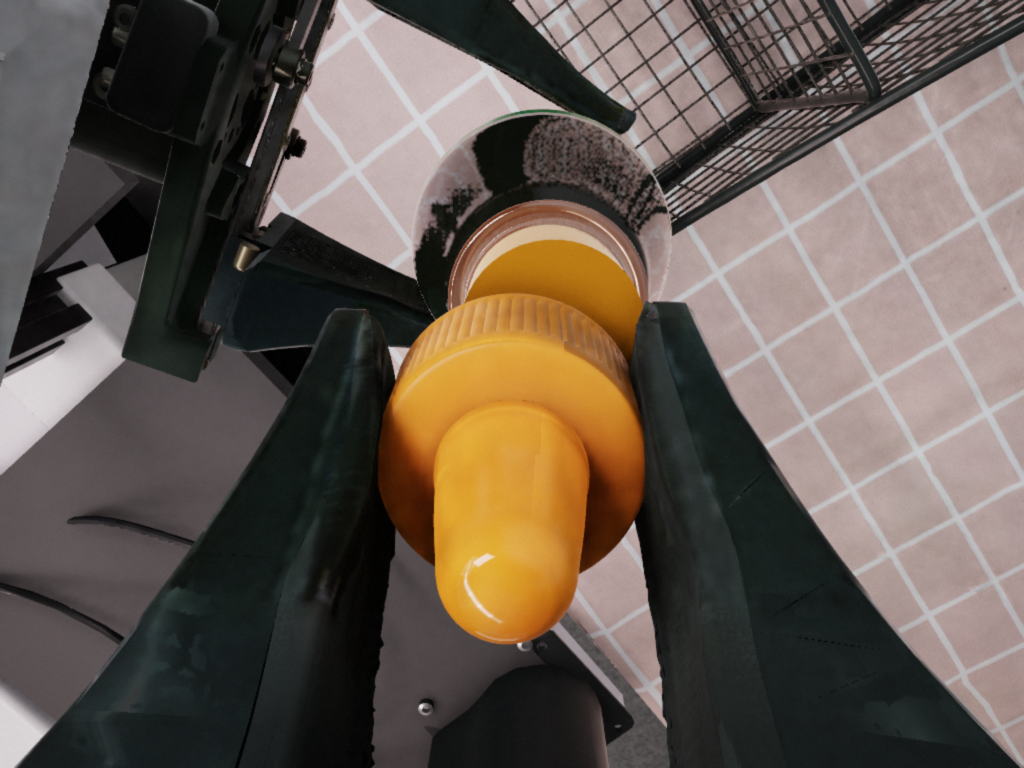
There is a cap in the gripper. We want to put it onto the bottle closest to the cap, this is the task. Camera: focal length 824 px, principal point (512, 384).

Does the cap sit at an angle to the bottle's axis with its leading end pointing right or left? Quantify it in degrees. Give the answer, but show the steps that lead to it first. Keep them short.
Leading end at (514, 412)
30 mm back along its center line: (508, 514)
If it were straight, that would be at (510, 521)
The difference has a component of 1.9 px left
At about 10.47 px/mm, that's 1.9 / 10.47 = 0.2 mm
Its tail end leans asin(0.2 / 30) = 0° that way
So: 0 degrees
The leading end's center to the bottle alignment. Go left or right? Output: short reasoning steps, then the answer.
Leading end at (514, 412), bottle at (552, 333)
Gap along the axis ≈ 8.2 mm
Pushed straight on, it lands at (515, 392)
Its miss has a component of 39.2 px left
Scale that way ≈ 7.25 px/mm
Offset = 39.2 / 7.25 = 5.4 mm
So: Right
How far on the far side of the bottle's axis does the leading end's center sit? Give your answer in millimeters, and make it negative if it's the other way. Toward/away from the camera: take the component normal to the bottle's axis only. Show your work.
Leading end at (514, 412), bottle at (552, 333)
Gap along the axis ≈ 8.2 mm
Pushed straight on, it lands at (515, 392)
Its miss has a component of 58.3 px farther from the camera
Scale that way ≈ 6.94 px/mm
Offset = 58.3 / 6.94 = 8.4 mm
So: 8.4
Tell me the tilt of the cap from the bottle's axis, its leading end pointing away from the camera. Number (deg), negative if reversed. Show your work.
Leading end at (514, 412)
30 mm back along its center line: (508, 514)
If it were straight, that would be at (510, 521)
The difference has a component of 6.9 px closer to the camera
At about 9.42 px/mm, that's 6.9 / 9.42 = 0.7 mm
Its tail end leans asin(0.7 / 30) = 1° that way, so its leading end points farther from the camera
So: 1
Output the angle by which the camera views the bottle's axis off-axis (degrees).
15 degrees
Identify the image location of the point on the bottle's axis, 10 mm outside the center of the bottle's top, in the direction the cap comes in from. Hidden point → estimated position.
(555, 353)
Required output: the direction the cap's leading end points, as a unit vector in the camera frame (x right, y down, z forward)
[0.02, -0.29, 0.96]
